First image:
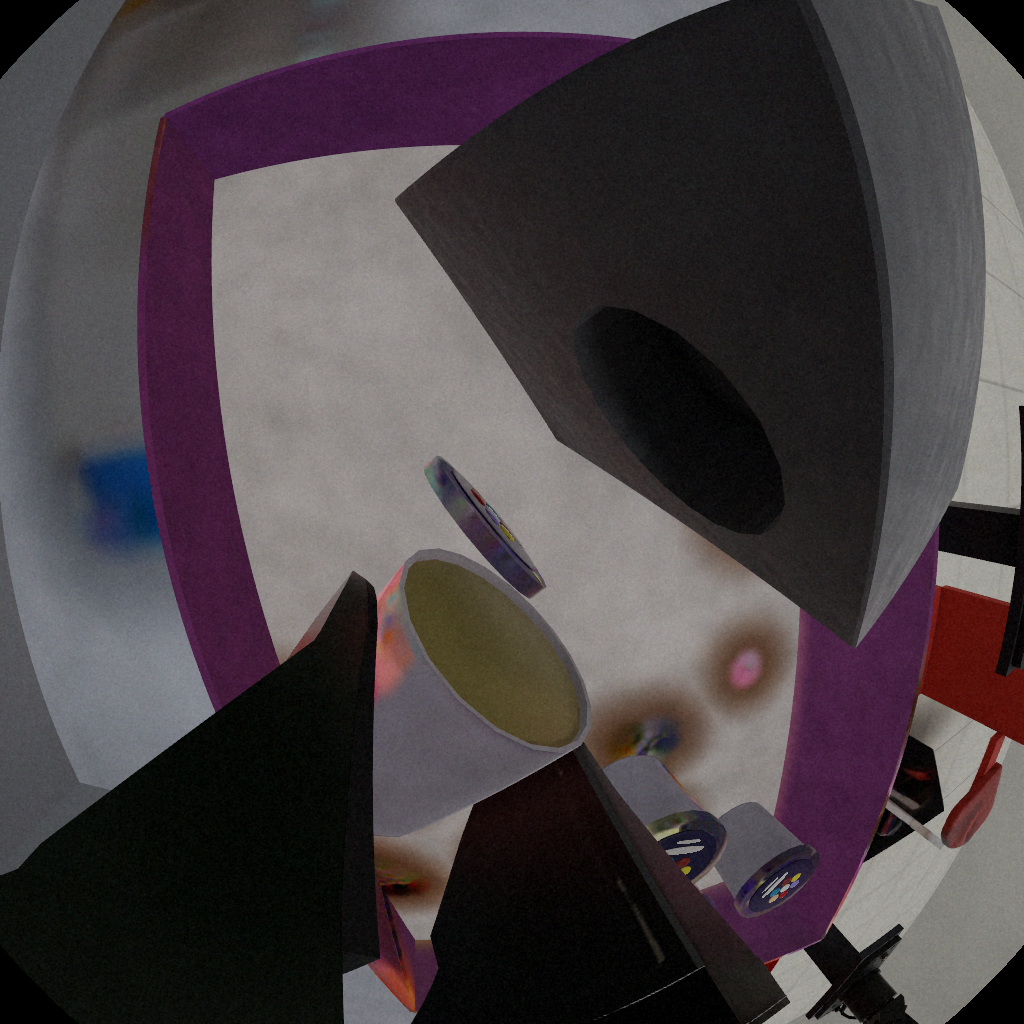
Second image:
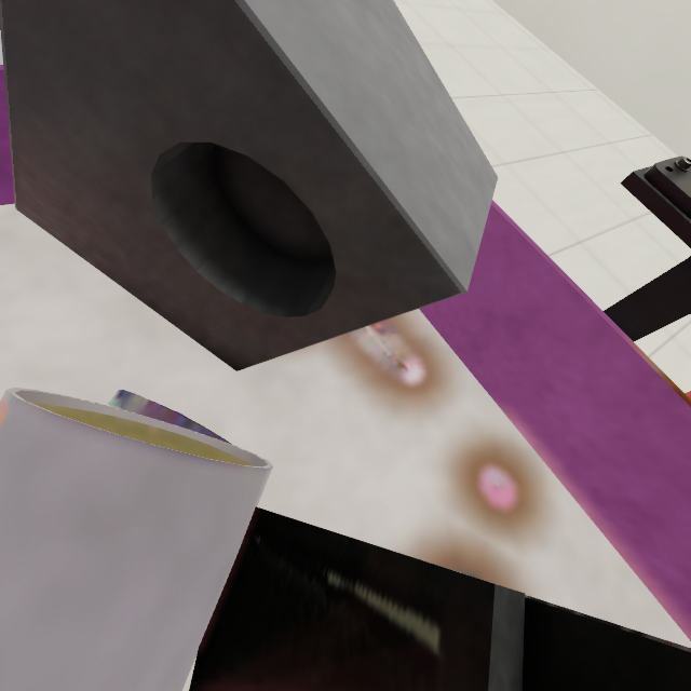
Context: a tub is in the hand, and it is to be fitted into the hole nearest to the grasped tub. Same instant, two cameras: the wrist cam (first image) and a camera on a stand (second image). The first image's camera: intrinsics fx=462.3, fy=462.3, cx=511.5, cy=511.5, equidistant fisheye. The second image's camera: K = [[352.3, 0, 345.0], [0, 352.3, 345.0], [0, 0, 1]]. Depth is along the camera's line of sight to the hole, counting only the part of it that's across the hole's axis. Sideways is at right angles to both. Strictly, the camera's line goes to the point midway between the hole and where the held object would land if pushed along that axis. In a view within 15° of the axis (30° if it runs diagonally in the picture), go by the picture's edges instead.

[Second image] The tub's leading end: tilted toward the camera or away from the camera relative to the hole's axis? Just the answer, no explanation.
toward
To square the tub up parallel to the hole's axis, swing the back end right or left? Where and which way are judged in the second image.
left
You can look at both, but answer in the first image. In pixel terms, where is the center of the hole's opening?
[669, 428]
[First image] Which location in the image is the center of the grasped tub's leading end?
[504, 642]
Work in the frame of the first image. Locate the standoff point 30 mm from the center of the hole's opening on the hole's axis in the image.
[542, 542]
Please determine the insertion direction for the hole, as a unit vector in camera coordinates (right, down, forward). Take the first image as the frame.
[0.76, -0.65, 0.04]
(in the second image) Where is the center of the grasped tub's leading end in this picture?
[158, 429]
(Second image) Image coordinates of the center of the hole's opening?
[243, 247]
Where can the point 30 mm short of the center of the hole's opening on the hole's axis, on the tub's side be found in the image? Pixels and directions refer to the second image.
[166, 337]
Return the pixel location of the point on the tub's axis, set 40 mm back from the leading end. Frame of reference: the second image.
[40, 686]
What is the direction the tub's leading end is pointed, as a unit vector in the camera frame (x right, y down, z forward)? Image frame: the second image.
[0.30, -0.91, 0.27]
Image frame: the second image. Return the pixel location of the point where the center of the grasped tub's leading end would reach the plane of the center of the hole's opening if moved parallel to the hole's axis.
[277, 267]
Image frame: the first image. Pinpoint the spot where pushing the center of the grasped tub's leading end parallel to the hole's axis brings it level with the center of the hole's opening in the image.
[696, 470]
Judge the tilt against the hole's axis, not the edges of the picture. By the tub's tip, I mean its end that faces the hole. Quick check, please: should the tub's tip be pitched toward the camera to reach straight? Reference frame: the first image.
No
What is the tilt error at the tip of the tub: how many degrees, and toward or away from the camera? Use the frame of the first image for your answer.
17° toward the camera
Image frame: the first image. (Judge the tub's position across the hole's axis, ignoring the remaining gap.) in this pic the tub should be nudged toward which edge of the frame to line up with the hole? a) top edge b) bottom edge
a
